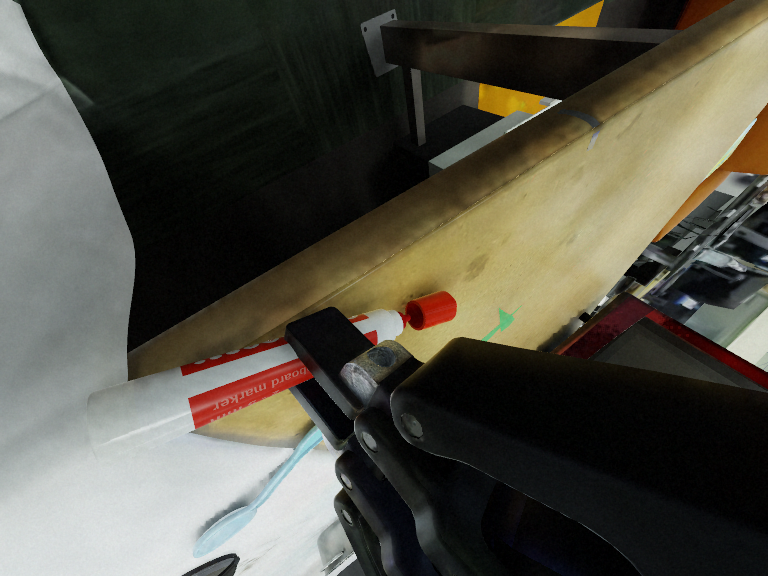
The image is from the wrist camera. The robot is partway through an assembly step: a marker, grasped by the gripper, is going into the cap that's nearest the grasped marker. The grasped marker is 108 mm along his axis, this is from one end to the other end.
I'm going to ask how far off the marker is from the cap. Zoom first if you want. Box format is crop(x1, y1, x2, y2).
crop(350, 260, 470, 380)
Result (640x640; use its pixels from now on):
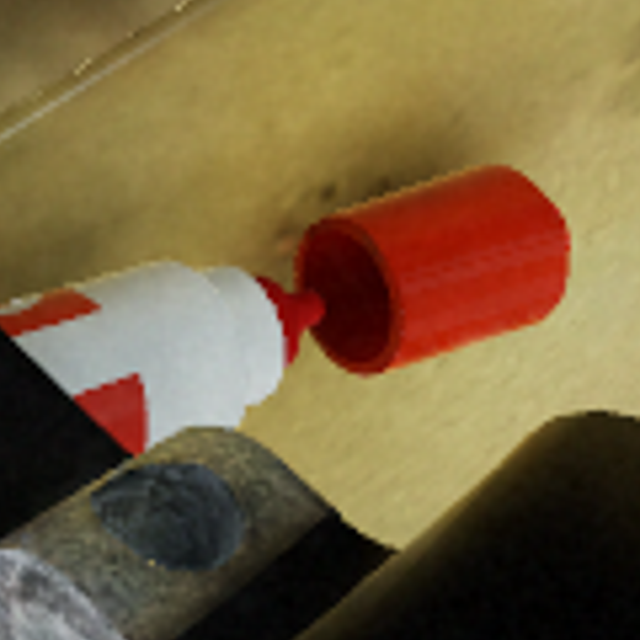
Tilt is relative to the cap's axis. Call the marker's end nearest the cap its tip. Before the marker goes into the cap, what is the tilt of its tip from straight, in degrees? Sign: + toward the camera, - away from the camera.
-6.7°
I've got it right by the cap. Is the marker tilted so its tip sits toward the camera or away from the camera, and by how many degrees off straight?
Tip away from the camera, 6.7°
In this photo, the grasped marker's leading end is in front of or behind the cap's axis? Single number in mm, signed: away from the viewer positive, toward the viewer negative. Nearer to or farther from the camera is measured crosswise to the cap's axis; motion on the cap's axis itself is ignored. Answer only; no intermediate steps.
-4.2
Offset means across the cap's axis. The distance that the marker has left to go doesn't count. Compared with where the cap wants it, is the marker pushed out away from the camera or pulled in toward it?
Pulled in
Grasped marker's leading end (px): (311, 305)
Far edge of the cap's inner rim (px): (306, 309)
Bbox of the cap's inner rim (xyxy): [301, 230, 392, 363]
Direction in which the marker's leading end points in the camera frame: [0.75, -0.18, 0.64]
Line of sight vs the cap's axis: 52.4 degrees
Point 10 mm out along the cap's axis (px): (266, 322)
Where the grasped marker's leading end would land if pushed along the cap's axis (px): (369, 286)
